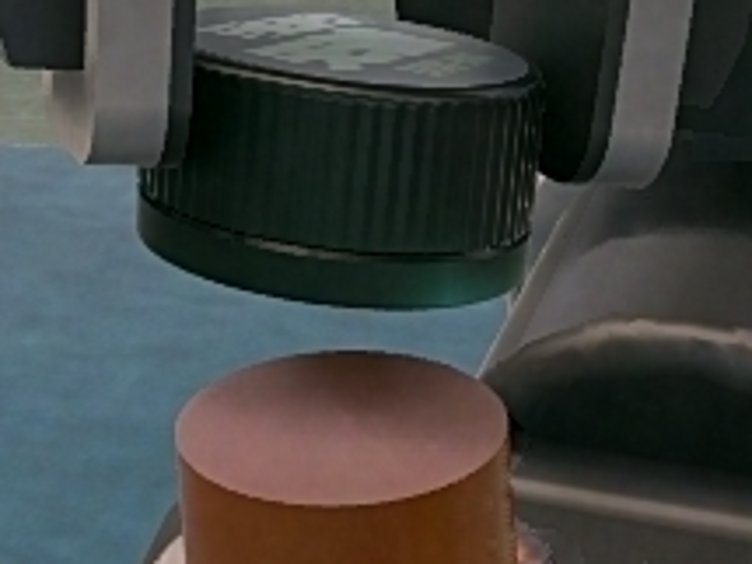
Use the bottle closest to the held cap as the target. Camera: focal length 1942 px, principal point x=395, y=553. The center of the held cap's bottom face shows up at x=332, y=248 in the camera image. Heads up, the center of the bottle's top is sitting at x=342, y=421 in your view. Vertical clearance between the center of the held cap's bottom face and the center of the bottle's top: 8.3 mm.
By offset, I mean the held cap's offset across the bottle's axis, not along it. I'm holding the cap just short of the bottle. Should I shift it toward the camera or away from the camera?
I should shift it toward the camera.
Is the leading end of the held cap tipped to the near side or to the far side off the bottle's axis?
Near side
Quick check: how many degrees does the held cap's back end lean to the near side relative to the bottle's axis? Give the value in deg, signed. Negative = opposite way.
-6
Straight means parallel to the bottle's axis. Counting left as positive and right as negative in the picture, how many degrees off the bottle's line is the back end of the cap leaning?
-8°
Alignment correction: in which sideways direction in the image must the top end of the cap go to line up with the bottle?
Left
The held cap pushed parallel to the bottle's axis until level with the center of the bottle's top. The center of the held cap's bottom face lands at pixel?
x=335, y=345
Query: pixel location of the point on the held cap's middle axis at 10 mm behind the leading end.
x=346, y=122
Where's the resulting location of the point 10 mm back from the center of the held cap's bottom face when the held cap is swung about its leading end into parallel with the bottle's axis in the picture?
x=327, y=125
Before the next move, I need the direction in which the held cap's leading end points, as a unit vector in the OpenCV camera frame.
[-0.12, 0.90, 0.41]
